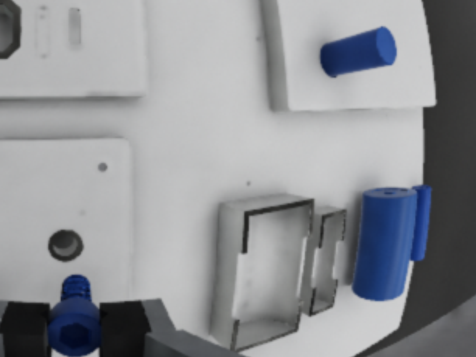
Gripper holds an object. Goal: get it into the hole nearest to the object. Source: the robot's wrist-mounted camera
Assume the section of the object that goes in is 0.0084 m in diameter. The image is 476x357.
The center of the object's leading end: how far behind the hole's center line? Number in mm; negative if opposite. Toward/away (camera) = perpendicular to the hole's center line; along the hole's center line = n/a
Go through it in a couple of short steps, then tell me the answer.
Leading end at (76, 286), hole at (65, 245)
Gap along the axis ≈ 28.2 mm
Pushed straight in, it lands at (65, 255)
Its miss has a component of 9.2 px away from the viewer
Scale that way ≈ 2.52 px/mm
Offset = 9.2 / 2.52 = 3.7 mm
So: 3.7

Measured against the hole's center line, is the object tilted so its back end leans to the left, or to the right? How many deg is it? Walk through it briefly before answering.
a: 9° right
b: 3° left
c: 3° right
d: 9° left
Leading end at (76, 286)
20 mm back along its center line: (75, 318)
If it were straight, that would be at (87, 317)
The difference has a component of 12.2 px to the left
At about 4.09 px/mm, that's 12.2 / 4.09 = 3.0 mm
Its back end leans asin(3.0 / 20) = 9° that way, so its leading end points to the right
So: d
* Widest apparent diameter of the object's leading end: 29 px
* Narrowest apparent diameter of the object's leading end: 25 px
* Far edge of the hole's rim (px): (69, 256)
